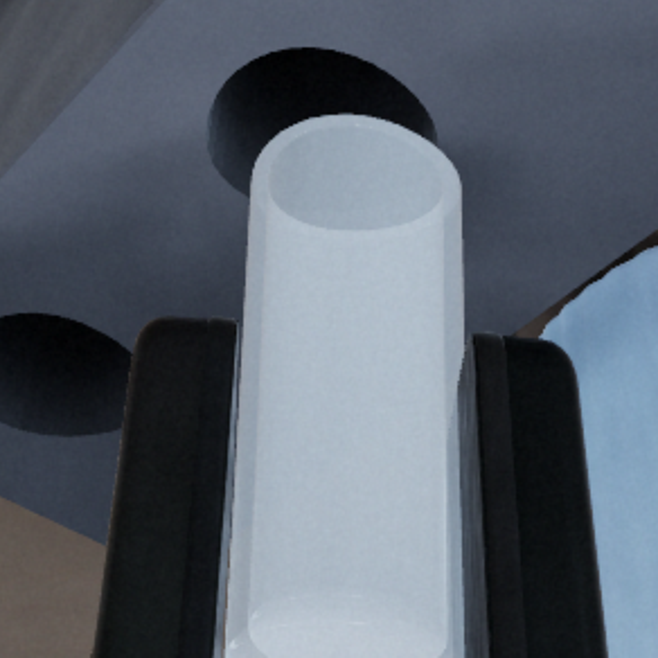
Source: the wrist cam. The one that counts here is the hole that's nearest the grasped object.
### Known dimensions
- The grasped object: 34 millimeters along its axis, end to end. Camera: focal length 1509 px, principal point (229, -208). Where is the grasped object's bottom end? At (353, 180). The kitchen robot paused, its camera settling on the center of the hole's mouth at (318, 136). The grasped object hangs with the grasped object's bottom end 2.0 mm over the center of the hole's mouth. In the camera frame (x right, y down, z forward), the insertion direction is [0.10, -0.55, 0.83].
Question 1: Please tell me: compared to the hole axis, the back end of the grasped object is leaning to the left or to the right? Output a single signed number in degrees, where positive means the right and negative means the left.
1
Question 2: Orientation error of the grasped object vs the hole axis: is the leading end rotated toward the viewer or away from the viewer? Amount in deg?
7° toward
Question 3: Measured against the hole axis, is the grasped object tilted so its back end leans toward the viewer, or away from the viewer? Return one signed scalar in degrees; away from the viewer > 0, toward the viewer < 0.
7
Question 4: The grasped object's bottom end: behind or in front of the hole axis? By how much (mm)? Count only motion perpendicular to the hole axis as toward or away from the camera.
2 mm behind
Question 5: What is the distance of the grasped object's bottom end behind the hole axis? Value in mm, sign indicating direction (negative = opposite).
2
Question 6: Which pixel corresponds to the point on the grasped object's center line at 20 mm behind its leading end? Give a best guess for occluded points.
(348, 437)
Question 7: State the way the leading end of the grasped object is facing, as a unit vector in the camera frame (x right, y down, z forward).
[0.08, -0.64, 0.76]
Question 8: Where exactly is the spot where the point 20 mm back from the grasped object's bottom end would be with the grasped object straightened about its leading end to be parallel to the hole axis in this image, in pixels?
(343, 416)
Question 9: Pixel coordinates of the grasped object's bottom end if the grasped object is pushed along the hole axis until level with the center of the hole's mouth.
(354, 160)
